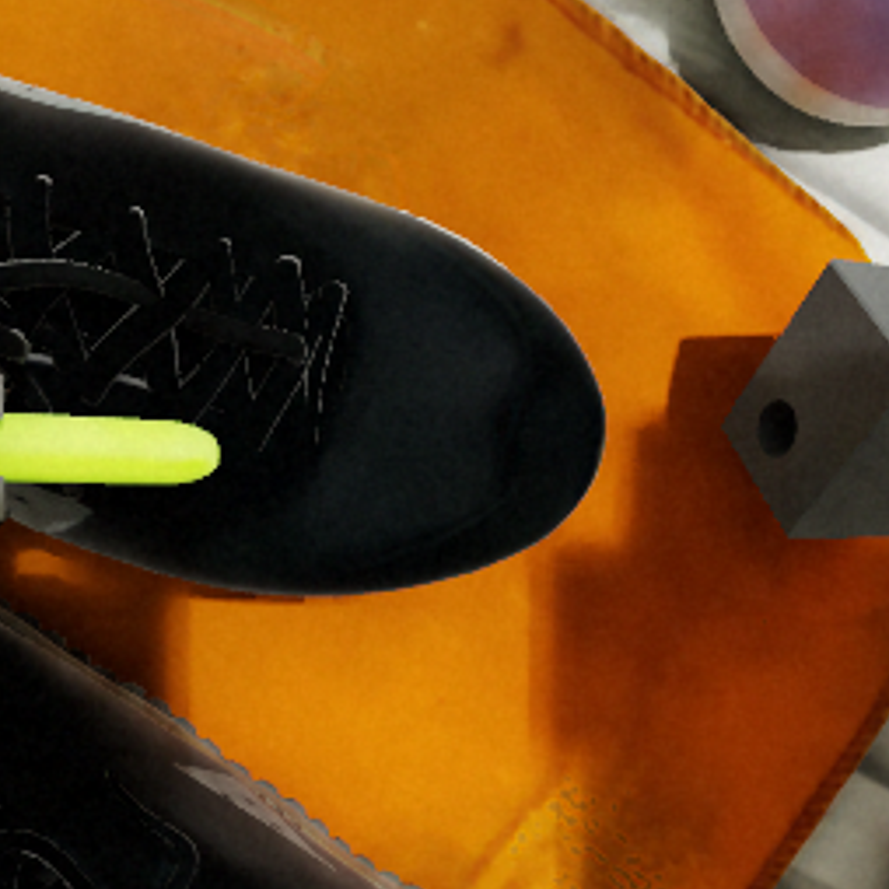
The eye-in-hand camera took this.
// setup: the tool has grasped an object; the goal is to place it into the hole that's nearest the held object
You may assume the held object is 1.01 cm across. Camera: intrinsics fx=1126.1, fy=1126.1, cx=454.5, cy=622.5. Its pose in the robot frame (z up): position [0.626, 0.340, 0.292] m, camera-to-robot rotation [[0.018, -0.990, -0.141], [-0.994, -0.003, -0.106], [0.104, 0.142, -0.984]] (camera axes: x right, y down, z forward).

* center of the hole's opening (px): x=776, y=428
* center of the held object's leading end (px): x=211, y=454
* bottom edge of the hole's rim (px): x=774, y=458
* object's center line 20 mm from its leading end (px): x=92, y=449
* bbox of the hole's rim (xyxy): [757, 399, 796, 457]
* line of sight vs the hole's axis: 49.0°
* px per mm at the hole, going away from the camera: 3.2
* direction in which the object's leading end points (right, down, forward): [0.77, -0.06, 0.64]
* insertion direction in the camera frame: [0.90, -0.04, 0.43]
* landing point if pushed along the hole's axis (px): x=797, y=465
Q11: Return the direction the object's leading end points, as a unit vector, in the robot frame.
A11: [-0.02, -0.83, -0.56]
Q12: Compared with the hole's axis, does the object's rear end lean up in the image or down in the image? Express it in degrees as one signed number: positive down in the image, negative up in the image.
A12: -1.4
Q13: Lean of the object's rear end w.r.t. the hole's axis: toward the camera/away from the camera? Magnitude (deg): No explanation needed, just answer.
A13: 14.6° toward
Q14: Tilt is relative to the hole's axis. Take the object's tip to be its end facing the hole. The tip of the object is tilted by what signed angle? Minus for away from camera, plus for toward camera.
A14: -14.6°
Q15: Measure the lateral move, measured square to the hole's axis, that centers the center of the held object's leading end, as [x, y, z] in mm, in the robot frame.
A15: [7.9, 2.4, -6.7]
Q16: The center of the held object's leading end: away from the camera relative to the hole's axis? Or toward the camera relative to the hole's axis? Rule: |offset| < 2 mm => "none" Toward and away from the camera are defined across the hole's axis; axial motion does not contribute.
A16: toward
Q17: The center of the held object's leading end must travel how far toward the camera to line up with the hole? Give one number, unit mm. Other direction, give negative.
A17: -7
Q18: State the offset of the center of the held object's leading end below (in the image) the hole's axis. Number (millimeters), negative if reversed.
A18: +8
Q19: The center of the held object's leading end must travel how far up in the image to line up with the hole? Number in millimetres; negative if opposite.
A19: +8
